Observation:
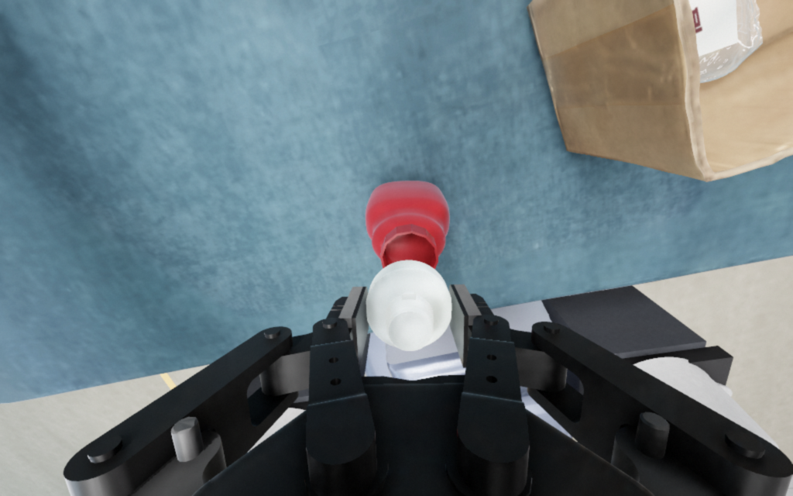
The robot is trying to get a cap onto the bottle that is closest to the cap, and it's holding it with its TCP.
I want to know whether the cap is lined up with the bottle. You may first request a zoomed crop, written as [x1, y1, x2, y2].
[330, 190, 520, 380]
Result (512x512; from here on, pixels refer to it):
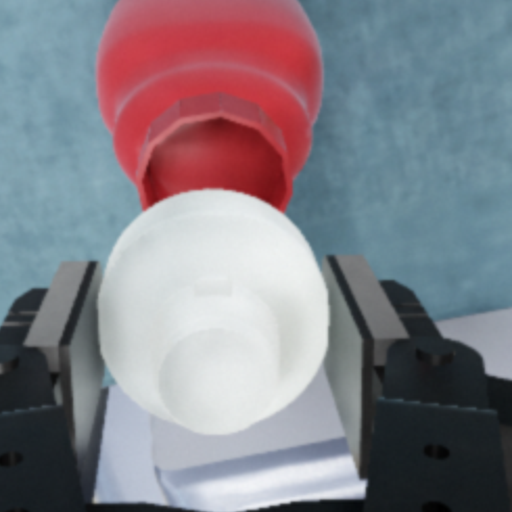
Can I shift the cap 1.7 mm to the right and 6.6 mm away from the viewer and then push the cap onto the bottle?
No. That move goes the wrong way. Swing the cap's rear end 10 degrees away from the viewer, pivoting on its leading end. Move the cap 1.7 mm to the right and 6.6 mm toward the viewer. Then guide it straight on.
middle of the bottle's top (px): [214, 185]
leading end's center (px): [211, 292]
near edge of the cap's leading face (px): [206, 188]
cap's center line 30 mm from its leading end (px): [215, 365]
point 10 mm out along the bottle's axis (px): [215, 205]
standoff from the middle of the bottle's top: 34.2 mm
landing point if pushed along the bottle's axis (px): [208, 211]
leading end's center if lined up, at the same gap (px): [219, 262]
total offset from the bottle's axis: 6.8 mm
